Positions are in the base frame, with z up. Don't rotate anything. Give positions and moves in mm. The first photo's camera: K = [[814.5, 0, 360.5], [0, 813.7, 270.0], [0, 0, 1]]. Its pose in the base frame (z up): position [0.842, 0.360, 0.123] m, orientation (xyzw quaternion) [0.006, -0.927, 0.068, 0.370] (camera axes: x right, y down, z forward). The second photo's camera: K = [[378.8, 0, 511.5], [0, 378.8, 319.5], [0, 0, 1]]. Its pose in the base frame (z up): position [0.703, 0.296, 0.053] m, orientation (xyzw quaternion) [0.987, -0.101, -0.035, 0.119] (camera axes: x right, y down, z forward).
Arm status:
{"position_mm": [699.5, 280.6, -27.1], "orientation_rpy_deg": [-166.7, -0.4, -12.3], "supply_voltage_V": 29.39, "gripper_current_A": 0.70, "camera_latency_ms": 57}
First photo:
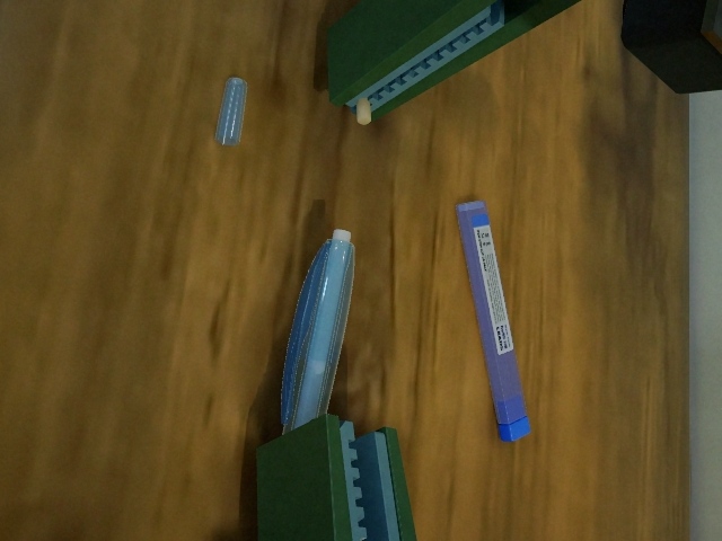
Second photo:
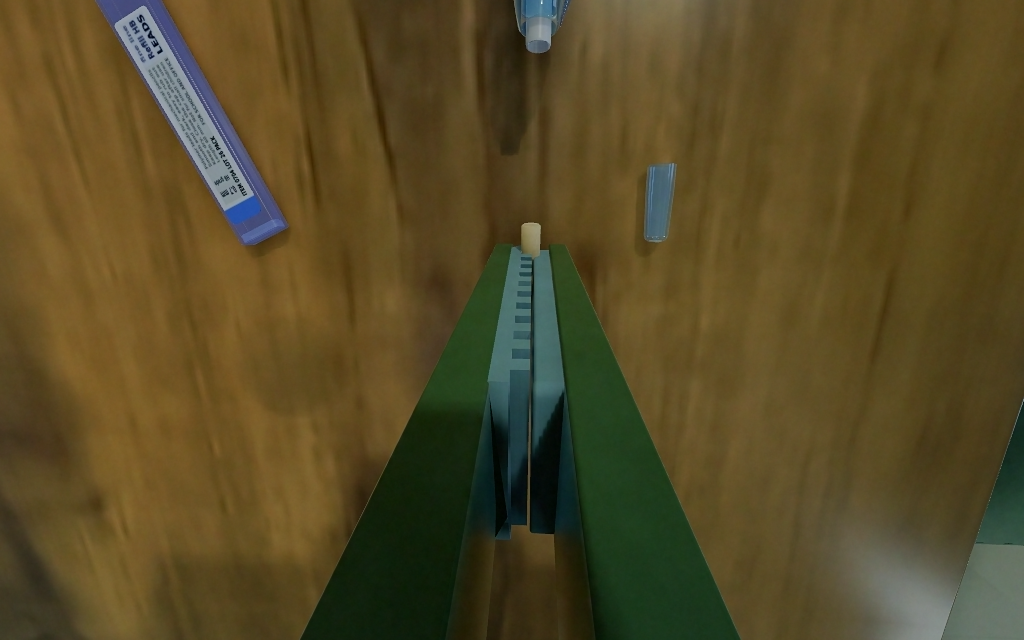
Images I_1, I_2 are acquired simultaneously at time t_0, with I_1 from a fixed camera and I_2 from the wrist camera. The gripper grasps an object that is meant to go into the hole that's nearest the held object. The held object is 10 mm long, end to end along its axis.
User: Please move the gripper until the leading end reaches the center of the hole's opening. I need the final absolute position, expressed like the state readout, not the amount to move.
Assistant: [706.5, 309.4, -29.1]
